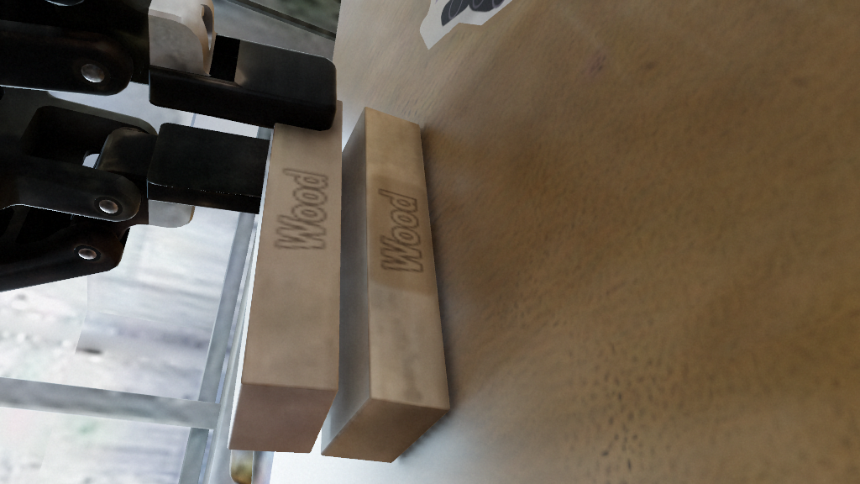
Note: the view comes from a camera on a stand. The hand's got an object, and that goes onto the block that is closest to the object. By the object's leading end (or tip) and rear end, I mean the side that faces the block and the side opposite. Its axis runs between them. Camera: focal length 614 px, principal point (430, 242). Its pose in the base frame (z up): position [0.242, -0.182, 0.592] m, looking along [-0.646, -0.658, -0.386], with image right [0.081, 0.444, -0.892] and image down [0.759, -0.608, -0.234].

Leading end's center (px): (329, 254)

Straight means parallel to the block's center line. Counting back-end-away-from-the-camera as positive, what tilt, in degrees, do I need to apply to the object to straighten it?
-6 degrees

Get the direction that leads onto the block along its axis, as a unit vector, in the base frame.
[0.00, 0.00, -1.00]
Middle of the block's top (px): (345, 259)

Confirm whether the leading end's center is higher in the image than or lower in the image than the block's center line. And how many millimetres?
0 mm

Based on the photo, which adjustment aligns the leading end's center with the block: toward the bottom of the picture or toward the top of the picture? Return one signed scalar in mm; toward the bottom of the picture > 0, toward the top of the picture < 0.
0
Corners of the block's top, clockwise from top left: (365, 103), (371, 398), (319, 459), (329, 175)
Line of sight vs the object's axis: 82°

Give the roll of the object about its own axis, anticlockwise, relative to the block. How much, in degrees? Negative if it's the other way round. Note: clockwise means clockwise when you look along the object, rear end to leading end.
+1
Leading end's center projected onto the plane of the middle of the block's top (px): (344, 258)

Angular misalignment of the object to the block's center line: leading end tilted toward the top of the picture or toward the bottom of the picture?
Up
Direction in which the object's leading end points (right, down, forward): [0.95, 0.15, 0.29]

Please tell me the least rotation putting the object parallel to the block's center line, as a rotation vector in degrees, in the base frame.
[-8, 0, 0]
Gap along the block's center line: 3 mm
